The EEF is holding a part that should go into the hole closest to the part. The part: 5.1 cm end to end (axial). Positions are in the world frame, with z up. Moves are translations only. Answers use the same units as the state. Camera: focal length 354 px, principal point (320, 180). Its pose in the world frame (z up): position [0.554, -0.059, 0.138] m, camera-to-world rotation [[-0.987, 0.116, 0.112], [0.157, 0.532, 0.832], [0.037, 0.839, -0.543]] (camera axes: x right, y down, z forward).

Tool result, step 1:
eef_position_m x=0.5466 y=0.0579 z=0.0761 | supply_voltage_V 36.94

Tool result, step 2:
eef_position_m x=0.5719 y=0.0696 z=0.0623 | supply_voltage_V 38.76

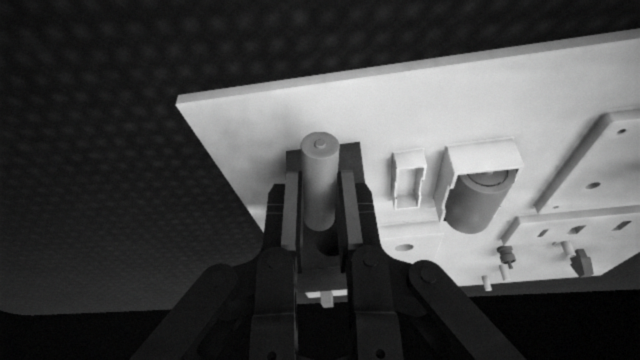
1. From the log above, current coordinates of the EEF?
x=0.5719 y=0.0696 z=0.0623
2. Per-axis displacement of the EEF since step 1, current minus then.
x=0.0253 y=0.0117 z=-0.0138
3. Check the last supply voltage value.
38.76 V
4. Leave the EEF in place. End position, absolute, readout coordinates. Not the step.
x=0.5719 y=0.0696 z=0.0623
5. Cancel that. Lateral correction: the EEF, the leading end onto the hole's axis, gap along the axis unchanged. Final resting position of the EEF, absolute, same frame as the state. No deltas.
x=0.5671 y=0.0696 z=0.0693
